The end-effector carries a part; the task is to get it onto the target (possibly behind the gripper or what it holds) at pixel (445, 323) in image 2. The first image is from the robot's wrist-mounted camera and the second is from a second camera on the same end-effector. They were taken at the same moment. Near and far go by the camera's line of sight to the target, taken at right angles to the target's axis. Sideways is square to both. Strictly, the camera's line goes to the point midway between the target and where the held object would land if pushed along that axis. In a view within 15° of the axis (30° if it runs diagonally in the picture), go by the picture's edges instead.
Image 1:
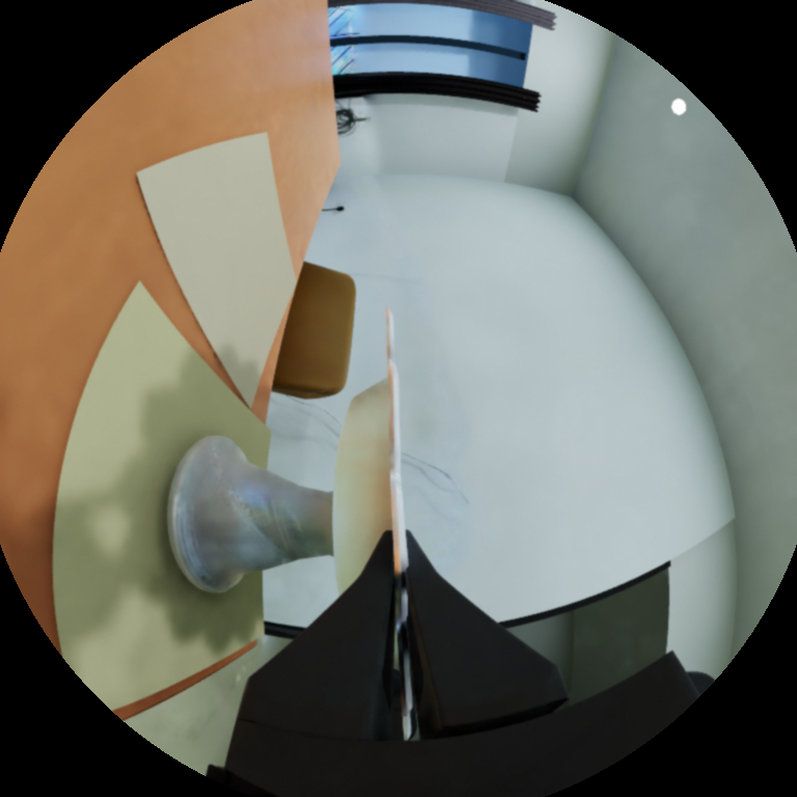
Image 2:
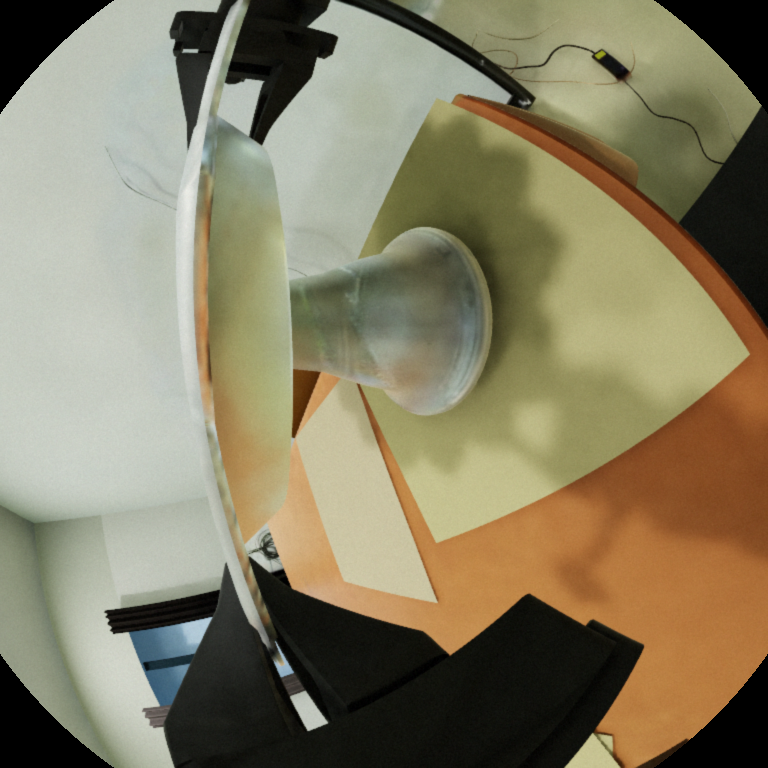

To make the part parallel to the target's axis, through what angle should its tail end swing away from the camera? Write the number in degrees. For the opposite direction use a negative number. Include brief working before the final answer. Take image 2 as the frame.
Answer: If it were straight, the part would be seen about 49° from end-on
It's seen about 50° from end-on
Its tail end leans 50 - 49 = 1° further from the camera, so its leading end points nearer to the camera
Answer: -1
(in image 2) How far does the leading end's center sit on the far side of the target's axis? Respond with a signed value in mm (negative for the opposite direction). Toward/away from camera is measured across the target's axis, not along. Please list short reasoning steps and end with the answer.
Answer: Image 2: leading end at (418, 321), target at (445, 323)
Image 1: leading end at (217, 514), target at (198, 523)
Let g be the gap along the axis, d the offset away from image 2's camera, and s the offset downward in image 2
s ≈ -1.5 mm
In image 2 it looks 20.7 mm out along the axis: 0.7 g + 0.71 d = 20.7
In image 1 it looks -11.8 mm across the axis (down is positive): -0.73 d - 0.68 s = -11.8
Solving: g = 11.8 mm, d = 17.6 mm
Answer: 17.6
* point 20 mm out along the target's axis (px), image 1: (216, 527)
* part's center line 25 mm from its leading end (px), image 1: (240, 517)
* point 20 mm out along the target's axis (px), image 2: (425, 323)
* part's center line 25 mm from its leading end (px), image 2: (391, 321)
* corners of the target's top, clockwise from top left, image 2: (436, 97), (751, 354), (435, 543), (330, 321)
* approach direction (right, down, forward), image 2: [0.82, -0.13, 0.55]
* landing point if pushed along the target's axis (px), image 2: (430, 321)
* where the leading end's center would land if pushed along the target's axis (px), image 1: (207, 512)
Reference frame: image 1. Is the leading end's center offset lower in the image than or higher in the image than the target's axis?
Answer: higher
